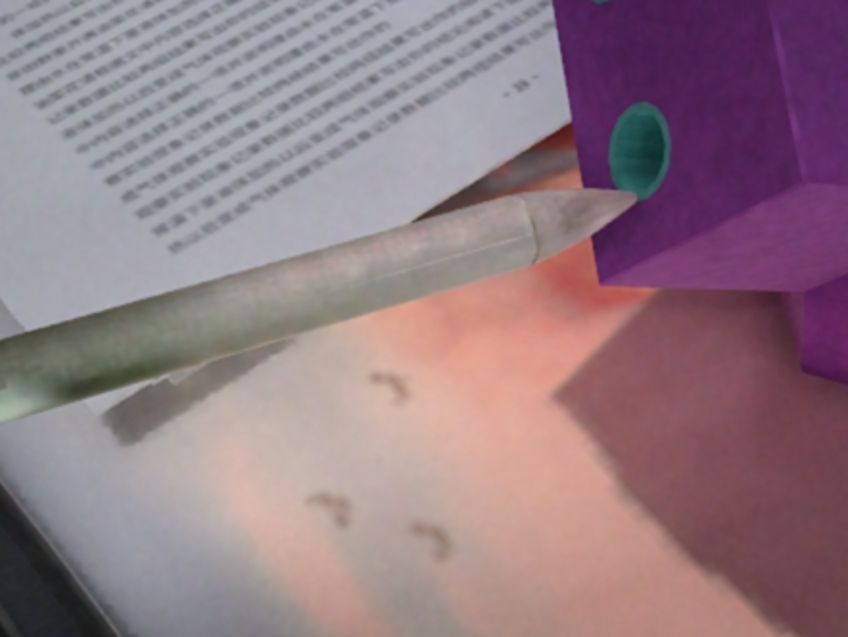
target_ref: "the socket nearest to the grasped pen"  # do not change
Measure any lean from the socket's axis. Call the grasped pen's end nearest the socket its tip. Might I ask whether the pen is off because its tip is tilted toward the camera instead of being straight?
Yes
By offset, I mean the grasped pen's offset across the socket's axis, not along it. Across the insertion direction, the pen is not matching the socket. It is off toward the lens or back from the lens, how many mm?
Toward the lens, 6.6 mm.
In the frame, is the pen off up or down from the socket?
down
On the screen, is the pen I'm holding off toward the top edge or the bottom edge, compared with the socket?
bottom
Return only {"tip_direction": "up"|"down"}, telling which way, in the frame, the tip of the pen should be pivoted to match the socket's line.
{"tip_direction": "down"}
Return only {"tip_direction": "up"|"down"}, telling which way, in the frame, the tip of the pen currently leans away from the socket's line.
{"tip_direction": "up"}
